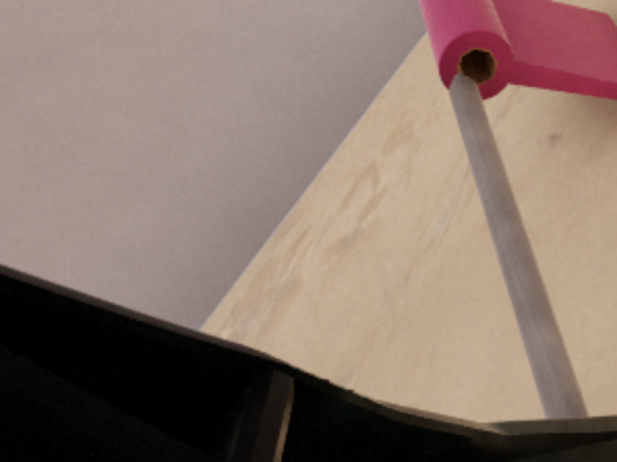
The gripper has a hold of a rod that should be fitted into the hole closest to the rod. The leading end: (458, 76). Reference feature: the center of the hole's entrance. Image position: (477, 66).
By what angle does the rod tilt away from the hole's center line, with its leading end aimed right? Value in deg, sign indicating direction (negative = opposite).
-0.1
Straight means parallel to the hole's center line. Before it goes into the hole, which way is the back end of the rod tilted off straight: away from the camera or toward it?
The back end is tilted 4.8° away from the camera.
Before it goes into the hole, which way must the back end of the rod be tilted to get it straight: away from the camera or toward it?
The back end must be tilted 4.8° toward the camera.
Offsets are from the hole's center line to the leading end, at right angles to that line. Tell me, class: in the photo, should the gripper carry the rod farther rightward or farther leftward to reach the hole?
It should carry it farther rightward.
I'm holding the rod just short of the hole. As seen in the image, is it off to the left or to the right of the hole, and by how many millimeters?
To the left, 4.6 mm
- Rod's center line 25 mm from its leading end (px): (477, 134)
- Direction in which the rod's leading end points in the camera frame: [-0.19, -0.51, 0.84]
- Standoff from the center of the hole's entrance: 3.2 mm
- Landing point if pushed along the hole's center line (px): (457, 70)
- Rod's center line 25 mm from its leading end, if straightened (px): (474, 125)
